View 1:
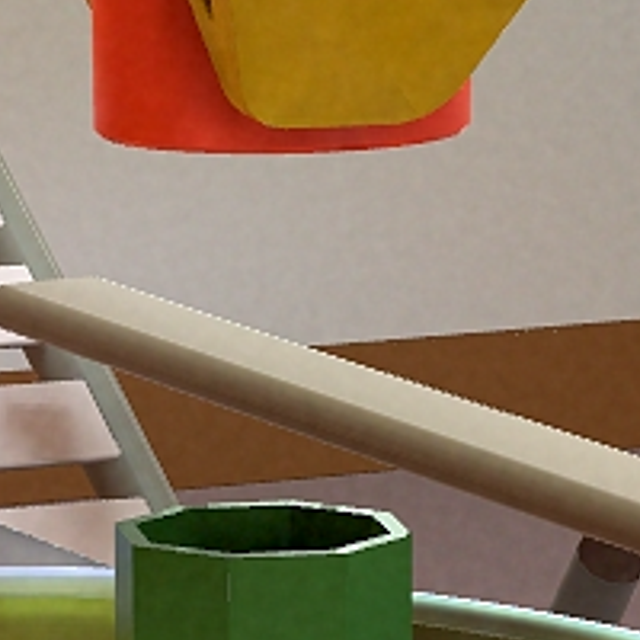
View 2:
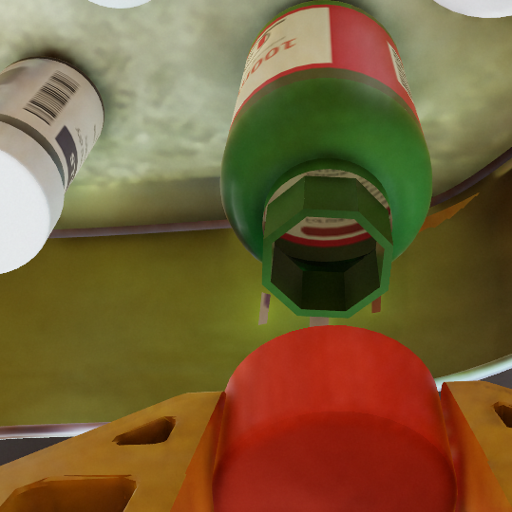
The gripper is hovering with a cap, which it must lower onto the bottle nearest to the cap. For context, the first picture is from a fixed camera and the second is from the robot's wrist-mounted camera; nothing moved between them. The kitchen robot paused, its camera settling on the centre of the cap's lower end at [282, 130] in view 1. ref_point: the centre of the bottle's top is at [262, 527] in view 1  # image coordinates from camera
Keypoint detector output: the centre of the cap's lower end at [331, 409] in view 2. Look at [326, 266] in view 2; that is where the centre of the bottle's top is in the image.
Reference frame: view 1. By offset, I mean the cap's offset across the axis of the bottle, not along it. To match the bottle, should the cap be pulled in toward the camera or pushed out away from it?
Pulled in
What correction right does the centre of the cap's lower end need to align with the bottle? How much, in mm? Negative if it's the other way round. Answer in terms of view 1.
-1
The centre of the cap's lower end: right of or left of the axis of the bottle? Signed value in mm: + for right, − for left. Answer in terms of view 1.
1
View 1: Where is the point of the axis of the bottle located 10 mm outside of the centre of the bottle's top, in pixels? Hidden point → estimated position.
[262, 393]
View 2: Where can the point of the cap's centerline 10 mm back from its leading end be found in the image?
[333, 473]
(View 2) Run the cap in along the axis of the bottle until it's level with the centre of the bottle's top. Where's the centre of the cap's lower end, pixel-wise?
[328, 273]
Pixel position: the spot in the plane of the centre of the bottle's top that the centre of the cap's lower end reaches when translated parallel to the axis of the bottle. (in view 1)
[281, 526]
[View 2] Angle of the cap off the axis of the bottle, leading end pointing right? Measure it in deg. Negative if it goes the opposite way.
0
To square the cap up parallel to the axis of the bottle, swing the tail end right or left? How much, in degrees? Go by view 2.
0°
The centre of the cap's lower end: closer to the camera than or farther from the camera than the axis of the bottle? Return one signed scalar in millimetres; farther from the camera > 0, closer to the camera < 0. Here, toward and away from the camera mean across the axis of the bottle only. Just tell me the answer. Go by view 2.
2
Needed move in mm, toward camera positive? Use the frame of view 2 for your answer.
2 mm
